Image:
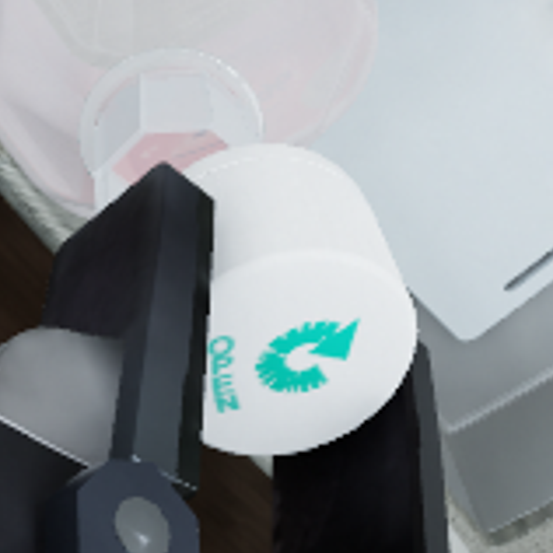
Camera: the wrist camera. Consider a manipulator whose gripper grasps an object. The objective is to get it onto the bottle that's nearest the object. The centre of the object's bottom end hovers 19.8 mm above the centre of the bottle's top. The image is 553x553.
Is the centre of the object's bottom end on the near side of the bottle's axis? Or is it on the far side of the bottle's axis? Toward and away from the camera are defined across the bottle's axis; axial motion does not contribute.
Near side
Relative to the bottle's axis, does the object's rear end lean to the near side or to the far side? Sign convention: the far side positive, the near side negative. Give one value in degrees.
-1
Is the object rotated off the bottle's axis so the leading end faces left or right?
Left
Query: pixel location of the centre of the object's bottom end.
[252, 254]
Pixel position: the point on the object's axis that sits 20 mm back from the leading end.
[287, 348]
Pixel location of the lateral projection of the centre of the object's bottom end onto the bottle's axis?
[189, 276]
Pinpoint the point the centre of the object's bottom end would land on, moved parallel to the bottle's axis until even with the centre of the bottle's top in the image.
[235, 180]
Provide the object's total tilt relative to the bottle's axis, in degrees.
5°
